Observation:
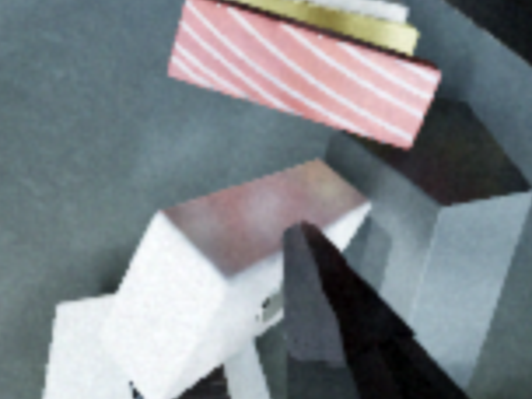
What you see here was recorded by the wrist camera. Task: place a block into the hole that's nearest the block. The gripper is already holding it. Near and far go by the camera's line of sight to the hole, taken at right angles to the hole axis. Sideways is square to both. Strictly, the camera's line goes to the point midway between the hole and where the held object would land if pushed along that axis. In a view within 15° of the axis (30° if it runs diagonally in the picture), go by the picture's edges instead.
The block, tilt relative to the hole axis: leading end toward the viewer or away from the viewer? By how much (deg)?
25.4 deg away

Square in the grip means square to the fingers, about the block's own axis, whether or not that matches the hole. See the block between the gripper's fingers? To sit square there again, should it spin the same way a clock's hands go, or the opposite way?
It should spin the same way as a clock's hands, by 18.7°.

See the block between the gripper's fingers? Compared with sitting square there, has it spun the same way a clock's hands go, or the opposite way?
It has spun the opposite way to a clock's hands, by 18.7°.

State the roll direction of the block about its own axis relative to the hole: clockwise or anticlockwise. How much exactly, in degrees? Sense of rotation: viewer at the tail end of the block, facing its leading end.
12.6 deg clockwise

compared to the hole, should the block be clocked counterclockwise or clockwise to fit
counterclockwise

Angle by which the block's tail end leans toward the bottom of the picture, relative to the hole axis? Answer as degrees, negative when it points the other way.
10.6

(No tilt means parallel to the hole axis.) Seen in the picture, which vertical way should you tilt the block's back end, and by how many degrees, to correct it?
Up, 10.6°

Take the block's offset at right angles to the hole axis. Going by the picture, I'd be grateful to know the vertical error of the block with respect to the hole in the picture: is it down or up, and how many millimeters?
Up, 15 mm
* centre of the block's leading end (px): (317, 224)
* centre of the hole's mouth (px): (356, 267)
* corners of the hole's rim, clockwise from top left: (346, 195), (394, 238), (365, 344), (324, 292)
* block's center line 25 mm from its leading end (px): (274, 248)
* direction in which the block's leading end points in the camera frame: [0.54, -0.01, 0.84]
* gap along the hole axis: 10 mm
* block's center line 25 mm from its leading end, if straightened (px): (246, 237)
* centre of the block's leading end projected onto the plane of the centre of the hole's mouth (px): (344, 220)
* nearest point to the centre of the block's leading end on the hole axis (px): (329, 274)
